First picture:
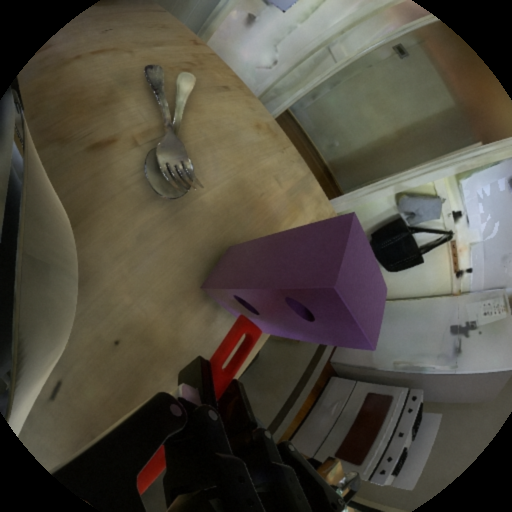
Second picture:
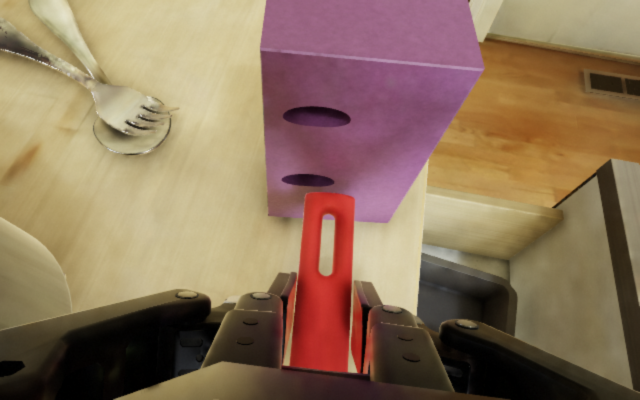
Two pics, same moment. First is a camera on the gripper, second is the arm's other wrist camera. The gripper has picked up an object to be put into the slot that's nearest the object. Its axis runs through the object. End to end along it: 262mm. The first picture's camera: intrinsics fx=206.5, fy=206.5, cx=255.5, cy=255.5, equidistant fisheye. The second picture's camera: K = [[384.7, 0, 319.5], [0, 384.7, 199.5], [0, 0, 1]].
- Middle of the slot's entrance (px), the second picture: [308, 180]
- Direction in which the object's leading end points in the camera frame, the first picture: [0.52, -0.70, 0.49]

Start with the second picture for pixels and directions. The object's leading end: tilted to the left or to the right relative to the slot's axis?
Right

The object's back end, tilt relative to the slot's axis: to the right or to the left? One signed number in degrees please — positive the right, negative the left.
-4

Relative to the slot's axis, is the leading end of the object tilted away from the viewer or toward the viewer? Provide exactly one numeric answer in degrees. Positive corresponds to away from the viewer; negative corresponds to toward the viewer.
-2

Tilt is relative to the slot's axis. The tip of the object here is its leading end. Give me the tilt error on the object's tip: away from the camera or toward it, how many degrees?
Toward the camera, 2°
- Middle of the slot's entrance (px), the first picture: [247, 305]
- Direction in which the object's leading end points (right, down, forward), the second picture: [0.08, -0.90, 0.43]
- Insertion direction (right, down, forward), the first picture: [0.45, -0.74, 0.50]

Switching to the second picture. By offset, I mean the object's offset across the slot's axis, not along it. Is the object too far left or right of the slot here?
right
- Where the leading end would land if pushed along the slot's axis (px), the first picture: [257, 314]
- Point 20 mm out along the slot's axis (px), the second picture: [306, 221]
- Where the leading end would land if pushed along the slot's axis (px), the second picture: [330, 180]
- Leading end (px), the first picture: [253, 322]
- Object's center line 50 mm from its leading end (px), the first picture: [209, 387]
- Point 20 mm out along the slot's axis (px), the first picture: [231, 332]
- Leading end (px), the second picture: [330, 194]
